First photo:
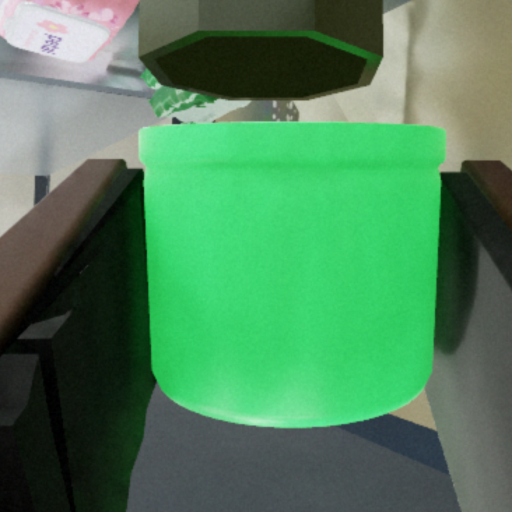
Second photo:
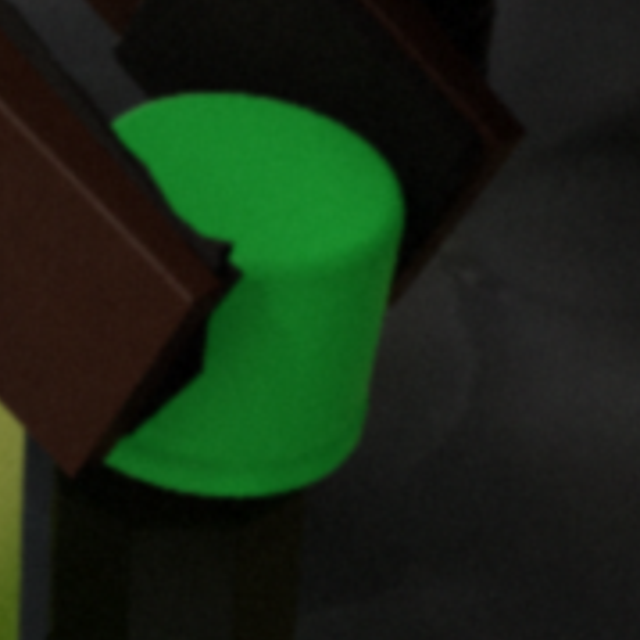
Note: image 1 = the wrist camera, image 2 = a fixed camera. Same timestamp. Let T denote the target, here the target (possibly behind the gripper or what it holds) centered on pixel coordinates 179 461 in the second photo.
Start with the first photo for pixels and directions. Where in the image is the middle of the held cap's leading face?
(292, 130)

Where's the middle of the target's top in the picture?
(263, 73)

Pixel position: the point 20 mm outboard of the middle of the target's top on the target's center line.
(263, 268)

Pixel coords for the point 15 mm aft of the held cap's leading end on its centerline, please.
(291, 275)

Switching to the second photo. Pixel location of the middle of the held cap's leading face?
(201, 396)

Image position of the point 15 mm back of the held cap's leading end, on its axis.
(229, 265)

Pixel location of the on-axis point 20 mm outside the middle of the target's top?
(191, 276)

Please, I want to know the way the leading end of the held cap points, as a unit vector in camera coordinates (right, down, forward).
[-0.07, 0.77, 0.64]

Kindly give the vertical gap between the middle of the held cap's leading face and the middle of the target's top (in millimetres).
6.0

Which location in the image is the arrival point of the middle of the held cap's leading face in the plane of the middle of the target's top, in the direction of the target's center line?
(198, 449)

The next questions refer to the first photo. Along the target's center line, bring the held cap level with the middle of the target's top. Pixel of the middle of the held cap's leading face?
(292, 72)

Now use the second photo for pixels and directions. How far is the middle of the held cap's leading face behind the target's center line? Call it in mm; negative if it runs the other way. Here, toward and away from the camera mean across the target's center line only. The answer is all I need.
2.3

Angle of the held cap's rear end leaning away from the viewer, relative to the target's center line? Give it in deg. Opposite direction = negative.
-5

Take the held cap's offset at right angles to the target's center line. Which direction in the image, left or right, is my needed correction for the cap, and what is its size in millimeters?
Left, 1.7 mm

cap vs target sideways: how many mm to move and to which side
1.7 mm, left

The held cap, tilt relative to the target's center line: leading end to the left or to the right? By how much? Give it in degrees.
7° left
